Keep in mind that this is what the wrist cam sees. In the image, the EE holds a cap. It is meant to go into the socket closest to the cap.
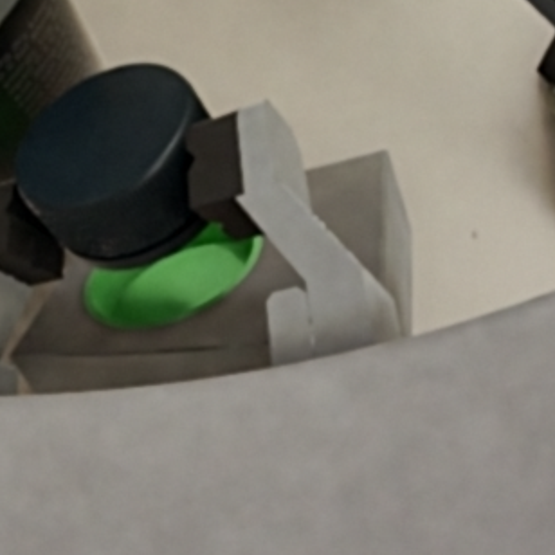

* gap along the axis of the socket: 30.0 mm
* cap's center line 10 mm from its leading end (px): (120, 159)

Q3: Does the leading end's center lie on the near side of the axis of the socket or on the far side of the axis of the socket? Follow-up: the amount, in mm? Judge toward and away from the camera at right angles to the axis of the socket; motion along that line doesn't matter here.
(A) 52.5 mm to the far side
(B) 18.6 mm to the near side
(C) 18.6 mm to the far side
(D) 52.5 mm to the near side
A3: B
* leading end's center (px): (143, 190)

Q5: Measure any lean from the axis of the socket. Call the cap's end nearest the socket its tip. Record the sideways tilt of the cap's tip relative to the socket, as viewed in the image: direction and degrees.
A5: Right, 7°
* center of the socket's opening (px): (170, 262)
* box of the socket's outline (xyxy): [91, 211, 254, 322]
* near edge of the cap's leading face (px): (178, 251)
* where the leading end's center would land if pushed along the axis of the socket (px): (197, 298)

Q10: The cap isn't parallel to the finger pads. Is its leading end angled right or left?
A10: left

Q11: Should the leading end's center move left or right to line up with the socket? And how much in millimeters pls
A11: 1.7 mm left
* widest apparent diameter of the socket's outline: 175 px
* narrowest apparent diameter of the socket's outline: 91 px

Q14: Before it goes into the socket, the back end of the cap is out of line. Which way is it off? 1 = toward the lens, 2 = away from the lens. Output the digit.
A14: 1

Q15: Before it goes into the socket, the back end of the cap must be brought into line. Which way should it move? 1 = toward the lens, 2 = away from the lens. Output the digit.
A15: 2
